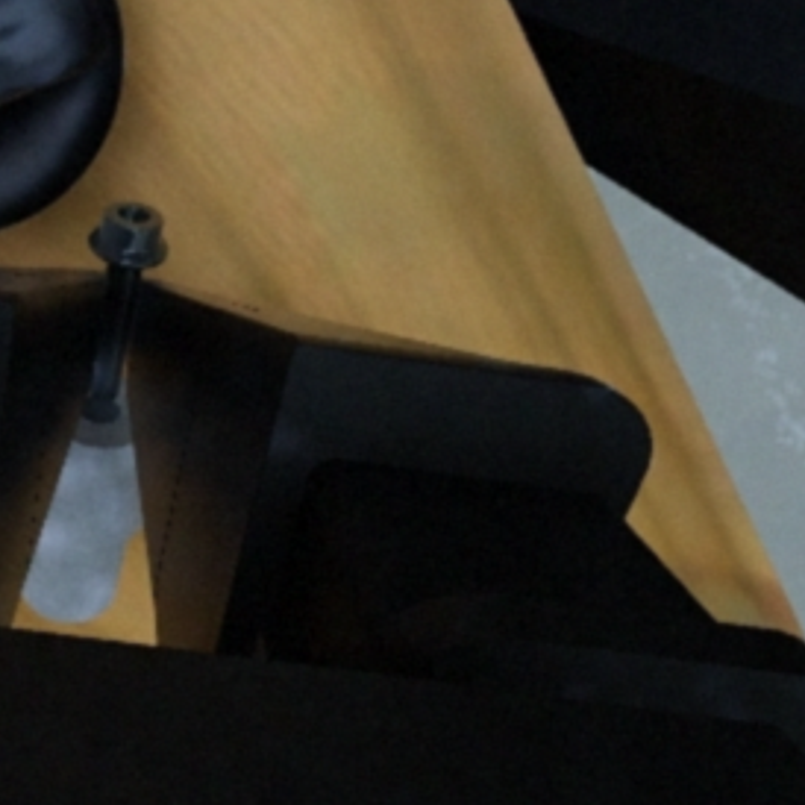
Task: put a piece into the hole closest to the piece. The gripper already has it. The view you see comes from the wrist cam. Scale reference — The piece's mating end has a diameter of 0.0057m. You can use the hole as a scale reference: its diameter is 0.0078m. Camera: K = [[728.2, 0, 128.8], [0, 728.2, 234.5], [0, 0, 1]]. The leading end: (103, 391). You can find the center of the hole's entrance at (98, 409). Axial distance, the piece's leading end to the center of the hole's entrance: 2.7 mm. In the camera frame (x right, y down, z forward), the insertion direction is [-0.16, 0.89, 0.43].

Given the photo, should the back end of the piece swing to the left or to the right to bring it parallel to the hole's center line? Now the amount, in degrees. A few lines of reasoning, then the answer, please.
Leading end at (103, 391)
30 mm back along its center line: (128, 249)
If it were straight, that would be at (130, 245)
The difference has a component of 1.4 px to the left
At about 6.14 px/mm, that's 1.4 / 6.14 = 0.2 mm
Its back end leans asin(0.2 / 30) = 0° that way
So: 0°

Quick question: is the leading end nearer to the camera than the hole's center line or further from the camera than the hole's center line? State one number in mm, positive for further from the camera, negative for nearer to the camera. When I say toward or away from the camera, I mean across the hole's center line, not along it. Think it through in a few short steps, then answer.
Leading end at (103, 391), hole at (98, 409)
Gap along the axis ≈ 2.7 mm
Pushed straight in, it lands at (101, 402)
Its miss has a component of 6.6 px further from the camera
Scale that way ≈ 3.53 px/mm
Offset = 6.6 / 3.53 = 1.9 mm
So: 1.9

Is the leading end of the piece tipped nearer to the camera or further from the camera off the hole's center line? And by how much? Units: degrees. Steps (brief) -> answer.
If it were straight, the piece would be seen about 52° from end-on
It's seen about 50° from end-on
Its back end leans 52 - 50 = 2° nearer to the camera, so its leading end points further from the camera
So: Further, 2°

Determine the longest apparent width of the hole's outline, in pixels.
43 px

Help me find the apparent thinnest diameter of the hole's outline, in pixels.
28 px

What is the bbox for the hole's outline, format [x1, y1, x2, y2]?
[77, 395, 120, 424]

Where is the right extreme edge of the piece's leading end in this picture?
(119, 394)

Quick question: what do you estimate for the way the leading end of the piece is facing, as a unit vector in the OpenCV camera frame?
[-0.15, 0.87, 0.47]

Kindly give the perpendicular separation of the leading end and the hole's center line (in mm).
1.9 mm
